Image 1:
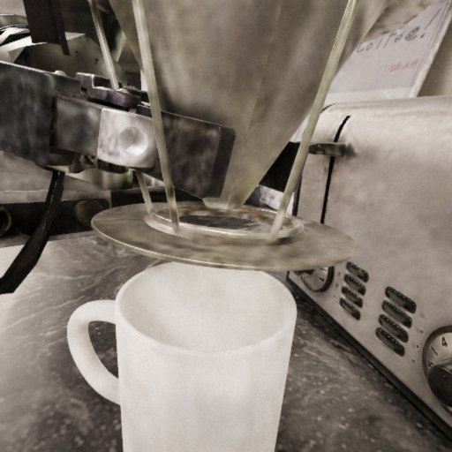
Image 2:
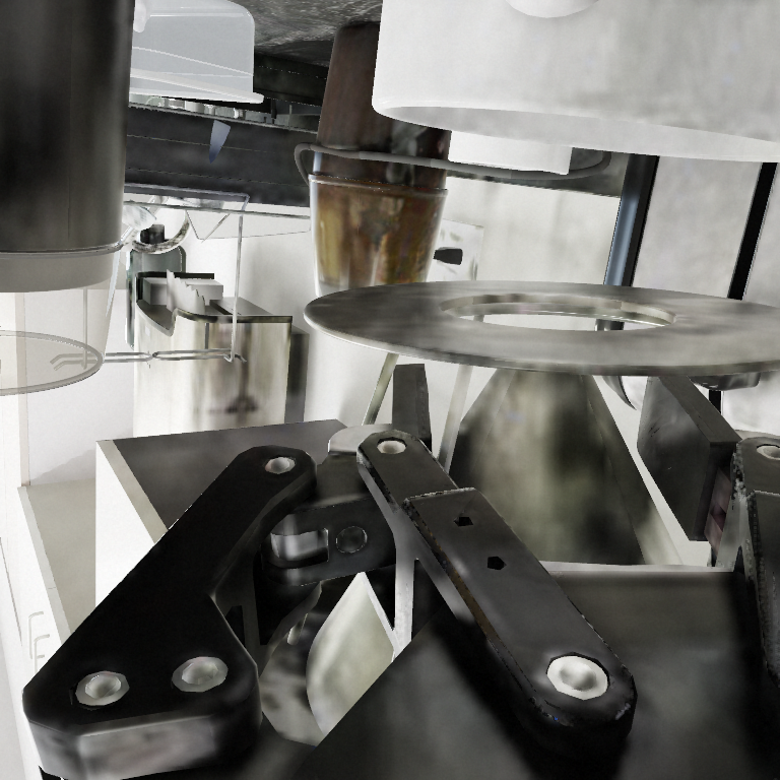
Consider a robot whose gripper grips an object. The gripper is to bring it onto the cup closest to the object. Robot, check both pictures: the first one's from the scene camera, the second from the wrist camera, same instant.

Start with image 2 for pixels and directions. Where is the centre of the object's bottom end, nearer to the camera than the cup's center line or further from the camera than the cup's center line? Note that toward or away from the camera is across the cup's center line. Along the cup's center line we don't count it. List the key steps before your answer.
Image 2: leading end at (554, 309), cup at (587, 136)
Image 1: leading end at (225, 227), cup at (207, 293)
Let g be the gap along the axis, d the offset away from image 2's camera, and s the offset to the right in image 2
s ≈ -0.3 mm
In image 2 it looks 33.0 mm out along the axis: 1.0 g + 0.07 d = 33.0
In image 1 it looks 5.8 mm across the axis (right is positive): 0.91 d + 0.42 s = 5.8
Solving: g = 32.5 mm, d = 6.5 mm
Answer: further

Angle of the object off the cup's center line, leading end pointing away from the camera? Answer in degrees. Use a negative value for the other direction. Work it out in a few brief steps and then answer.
If it were straight, the object would be seen about 99° from end-on
It's seen about 98° from end-on
Its rear end leans 99 - 98 = 1° nearer to the camera, so its leading end points further from the camera
Answer: +1
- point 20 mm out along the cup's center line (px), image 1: (209, 252)
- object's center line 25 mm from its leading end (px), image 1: (231, 164)
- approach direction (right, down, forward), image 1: [-0.06, 0.95, 0.30]
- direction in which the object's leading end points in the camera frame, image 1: [-0.10, 0.97, 0.21]
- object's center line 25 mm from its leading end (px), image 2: (545, 427)
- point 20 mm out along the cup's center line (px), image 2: (567, 248)
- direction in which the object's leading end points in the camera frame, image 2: [0.02, -0.97, -0.26]
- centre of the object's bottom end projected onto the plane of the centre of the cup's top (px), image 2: (585, 139)
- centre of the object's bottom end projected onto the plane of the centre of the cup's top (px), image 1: (220, 298)

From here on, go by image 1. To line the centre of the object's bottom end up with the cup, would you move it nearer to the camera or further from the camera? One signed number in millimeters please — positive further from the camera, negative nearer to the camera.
+2.9

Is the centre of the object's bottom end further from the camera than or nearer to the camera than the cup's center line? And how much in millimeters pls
2.9 mm nearer
